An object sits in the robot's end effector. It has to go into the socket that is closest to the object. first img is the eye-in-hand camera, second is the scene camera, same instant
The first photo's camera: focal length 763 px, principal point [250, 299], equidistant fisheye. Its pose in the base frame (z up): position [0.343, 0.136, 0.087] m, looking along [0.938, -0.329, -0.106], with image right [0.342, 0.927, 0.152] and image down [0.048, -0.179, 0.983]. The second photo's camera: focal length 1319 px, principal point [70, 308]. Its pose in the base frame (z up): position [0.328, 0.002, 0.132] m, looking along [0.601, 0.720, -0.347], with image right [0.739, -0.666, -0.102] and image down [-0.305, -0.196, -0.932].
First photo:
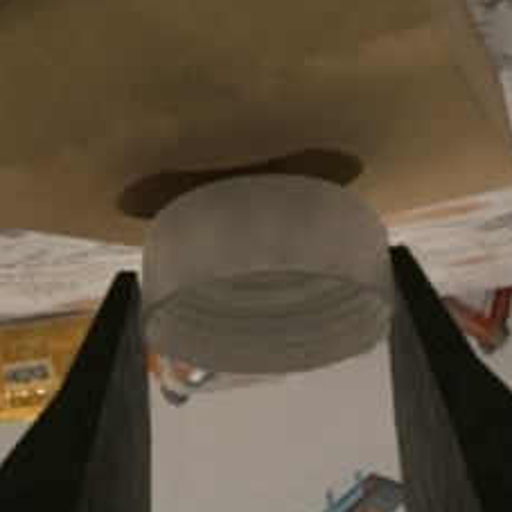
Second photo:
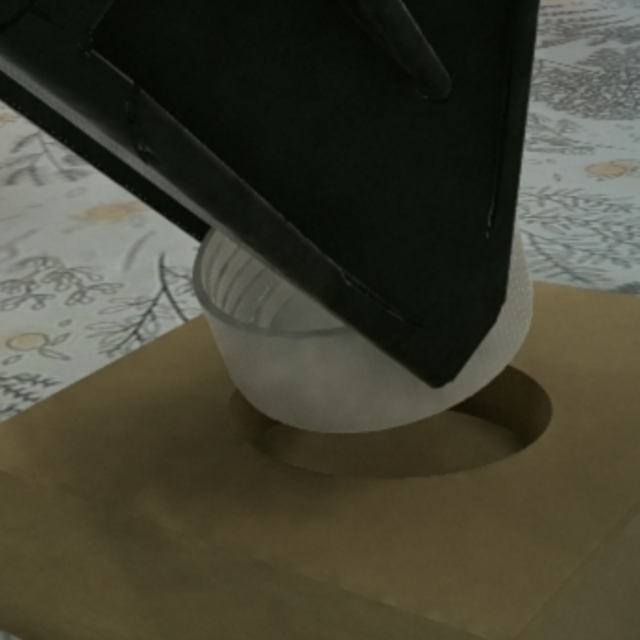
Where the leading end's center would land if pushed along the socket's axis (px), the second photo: [379, 393]
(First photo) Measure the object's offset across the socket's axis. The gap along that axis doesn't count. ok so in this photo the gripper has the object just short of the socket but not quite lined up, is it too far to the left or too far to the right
too far to the right
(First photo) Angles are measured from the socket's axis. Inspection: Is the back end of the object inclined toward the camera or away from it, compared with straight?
The back end is inclined 20° toward the camera.
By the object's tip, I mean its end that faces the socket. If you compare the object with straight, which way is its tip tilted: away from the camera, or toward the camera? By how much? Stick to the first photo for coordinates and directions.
Away from the camera, 20 degrees
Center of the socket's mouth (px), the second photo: [385, 403]
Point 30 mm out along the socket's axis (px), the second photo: [380, 182]
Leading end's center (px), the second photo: [377, 333]
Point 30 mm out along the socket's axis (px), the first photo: [268, 370]
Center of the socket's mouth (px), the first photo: [240, 189]
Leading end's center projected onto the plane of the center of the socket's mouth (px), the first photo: [257, 188]
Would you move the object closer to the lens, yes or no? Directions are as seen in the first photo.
Yes
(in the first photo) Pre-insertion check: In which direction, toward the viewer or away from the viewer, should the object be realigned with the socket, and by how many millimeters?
Toward the viewer, 1.1 mm
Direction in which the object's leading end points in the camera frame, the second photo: [0.36, 0.77, 0.52]
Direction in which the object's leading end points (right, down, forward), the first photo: [-0.04, -0.90, 0.43]
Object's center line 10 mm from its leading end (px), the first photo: [268, 294]
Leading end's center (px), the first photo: [265, 239]
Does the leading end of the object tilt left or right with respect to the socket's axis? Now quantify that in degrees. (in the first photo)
5 degrees right
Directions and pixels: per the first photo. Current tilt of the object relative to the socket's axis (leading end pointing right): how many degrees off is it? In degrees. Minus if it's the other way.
5
